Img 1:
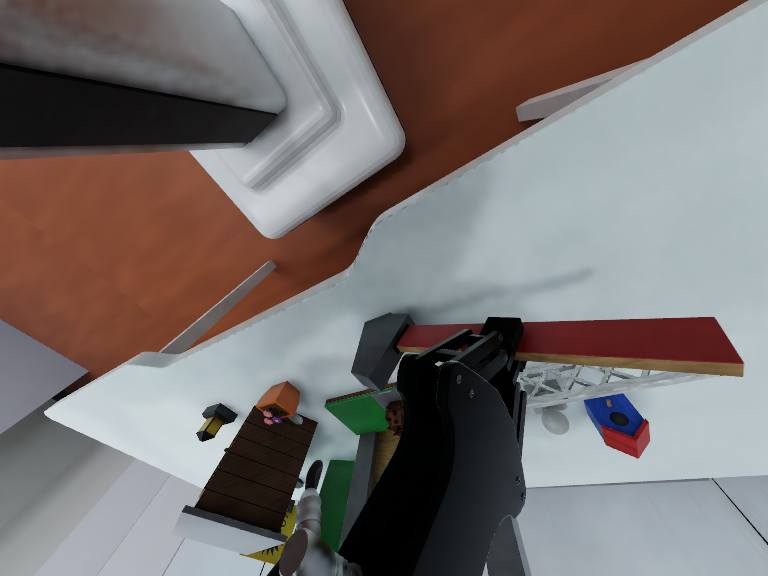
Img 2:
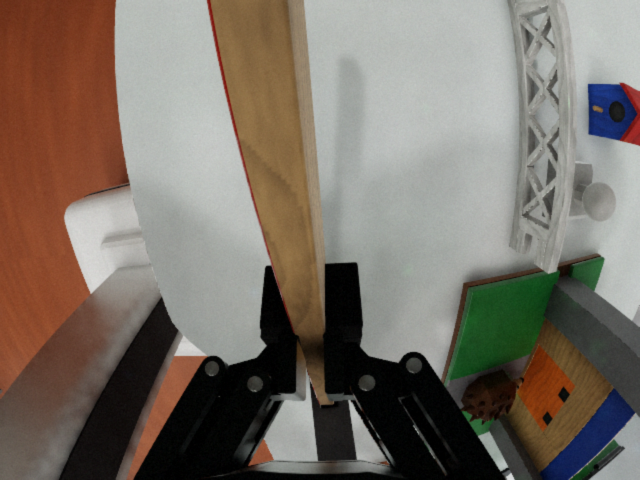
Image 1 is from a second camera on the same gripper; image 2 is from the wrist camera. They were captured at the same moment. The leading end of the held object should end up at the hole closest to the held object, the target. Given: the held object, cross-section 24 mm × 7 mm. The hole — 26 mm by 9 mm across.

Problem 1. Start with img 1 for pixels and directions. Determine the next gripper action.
Swing the held object's back end 3.2° toward the bottom of the picture, pivoting on its leading end. Roll it 6.3° anticlockwise, as seen from its back end. Then guide it straight in.
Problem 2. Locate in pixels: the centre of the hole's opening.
[402, 338]
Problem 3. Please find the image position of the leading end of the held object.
[404, 338]
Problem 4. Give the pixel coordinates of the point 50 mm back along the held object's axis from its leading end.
[463, 339]
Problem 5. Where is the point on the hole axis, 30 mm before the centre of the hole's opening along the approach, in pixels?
[433, 341]
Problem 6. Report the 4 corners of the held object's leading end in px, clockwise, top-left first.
[409, 324], [413, 331], [399, 352], [395, 345]
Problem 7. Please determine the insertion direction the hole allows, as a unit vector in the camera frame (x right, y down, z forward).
[-0.69, 0.08, 0.72]
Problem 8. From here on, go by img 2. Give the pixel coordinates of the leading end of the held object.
[326, 381]
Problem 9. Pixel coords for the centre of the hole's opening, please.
[326, 382]
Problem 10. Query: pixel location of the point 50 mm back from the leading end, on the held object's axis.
[319, 343]
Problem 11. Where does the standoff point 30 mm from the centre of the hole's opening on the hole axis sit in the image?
[325, 368]
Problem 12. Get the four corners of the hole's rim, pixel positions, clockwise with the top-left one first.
[315, 359], [332, 357], [339, 406], [320, 409]
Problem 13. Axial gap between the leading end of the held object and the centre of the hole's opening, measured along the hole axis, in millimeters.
2.3 mm
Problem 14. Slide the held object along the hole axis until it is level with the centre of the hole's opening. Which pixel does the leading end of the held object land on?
[326, 382]
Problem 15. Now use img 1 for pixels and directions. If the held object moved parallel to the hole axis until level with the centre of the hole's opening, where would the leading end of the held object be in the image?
[402, 337]
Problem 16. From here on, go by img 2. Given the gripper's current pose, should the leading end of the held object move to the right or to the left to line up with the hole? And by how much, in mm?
Right, 0.1 mm
